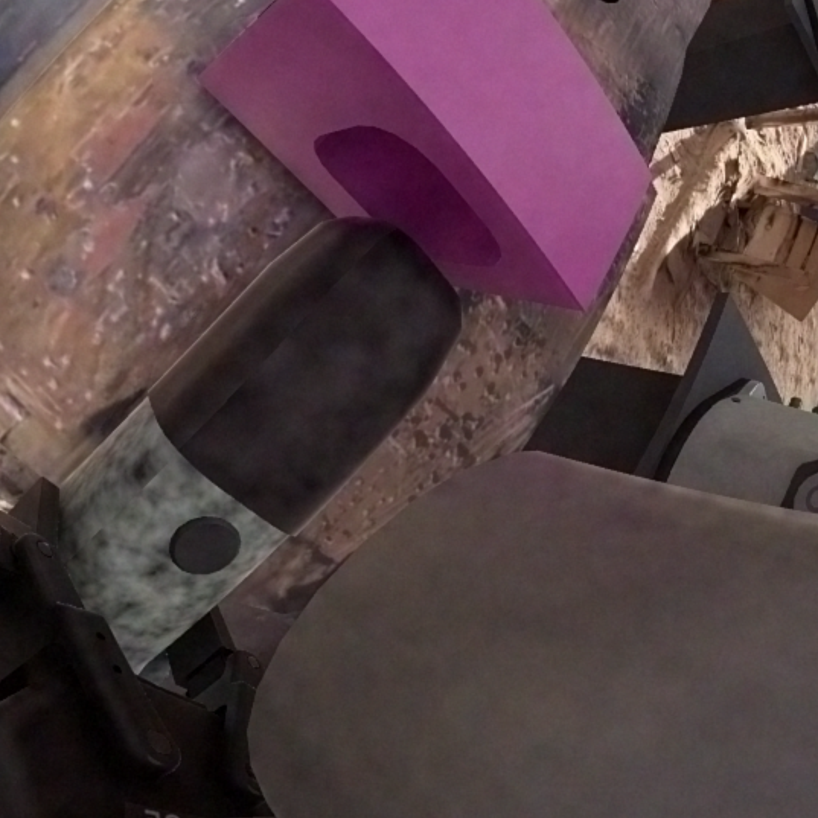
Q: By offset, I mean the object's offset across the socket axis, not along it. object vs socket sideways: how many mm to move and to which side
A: 11.5 mm, left
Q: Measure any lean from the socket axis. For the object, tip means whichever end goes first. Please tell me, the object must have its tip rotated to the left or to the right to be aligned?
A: To the left.
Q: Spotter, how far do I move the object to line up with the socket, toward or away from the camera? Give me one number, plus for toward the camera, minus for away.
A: +11.5 mm
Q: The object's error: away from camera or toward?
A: Away from the camera.
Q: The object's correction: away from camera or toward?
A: Toward the camera.
